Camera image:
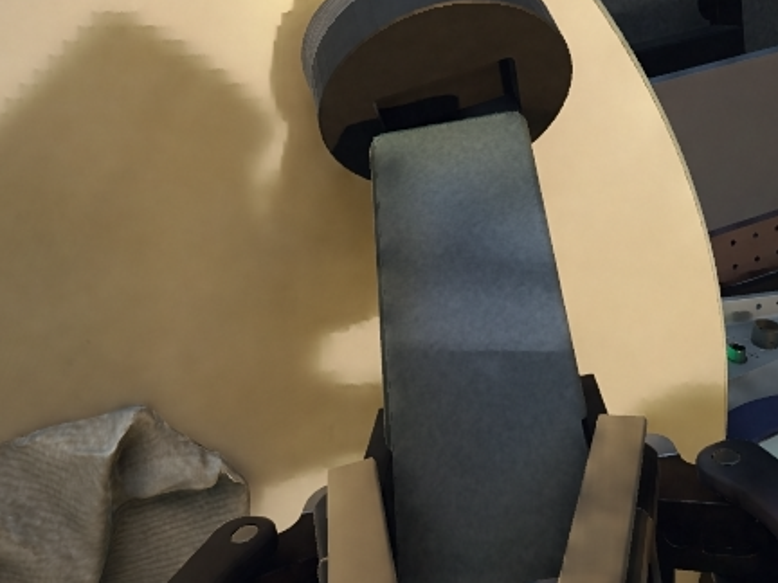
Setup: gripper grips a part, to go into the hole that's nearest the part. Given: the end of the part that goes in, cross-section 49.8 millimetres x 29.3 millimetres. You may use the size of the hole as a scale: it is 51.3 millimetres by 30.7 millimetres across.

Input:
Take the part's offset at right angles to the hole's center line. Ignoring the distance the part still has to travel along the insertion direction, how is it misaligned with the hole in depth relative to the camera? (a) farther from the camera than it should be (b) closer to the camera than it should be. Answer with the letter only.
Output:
b

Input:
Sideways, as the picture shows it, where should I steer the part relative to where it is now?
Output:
Further right

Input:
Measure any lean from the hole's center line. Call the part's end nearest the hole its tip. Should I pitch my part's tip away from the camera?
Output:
Yes.

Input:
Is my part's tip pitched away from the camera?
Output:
No.

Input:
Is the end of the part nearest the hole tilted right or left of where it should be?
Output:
right
